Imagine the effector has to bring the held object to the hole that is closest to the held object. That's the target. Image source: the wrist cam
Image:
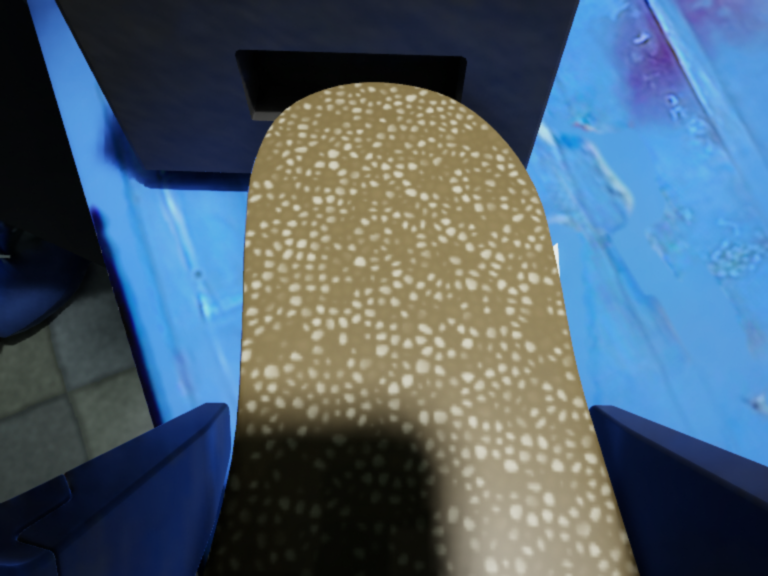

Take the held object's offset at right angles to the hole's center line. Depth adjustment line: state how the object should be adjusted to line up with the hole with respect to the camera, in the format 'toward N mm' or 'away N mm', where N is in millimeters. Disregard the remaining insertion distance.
toward 1.7 mm
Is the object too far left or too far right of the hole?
right
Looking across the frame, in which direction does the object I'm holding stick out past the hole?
To the right.
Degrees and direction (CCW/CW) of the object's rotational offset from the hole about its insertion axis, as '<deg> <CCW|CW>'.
3 CW
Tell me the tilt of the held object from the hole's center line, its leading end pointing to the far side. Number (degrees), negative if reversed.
0
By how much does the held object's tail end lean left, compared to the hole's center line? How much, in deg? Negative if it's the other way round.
-1
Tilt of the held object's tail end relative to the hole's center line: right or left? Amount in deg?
Right, 1 degree
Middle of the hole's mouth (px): [352, 90]
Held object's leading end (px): [384, 107]
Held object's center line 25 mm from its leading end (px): [383, 180]
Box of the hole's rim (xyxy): [233, 49, 467, 127]
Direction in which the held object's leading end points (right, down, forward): [0.02, -0.86, 0.51]
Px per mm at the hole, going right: 3.8
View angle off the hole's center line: 41 degrees
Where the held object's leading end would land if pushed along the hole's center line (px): [385, 99]
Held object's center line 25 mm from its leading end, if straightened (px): [380, 180]
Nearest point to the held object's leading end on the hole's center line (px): [351, 99]
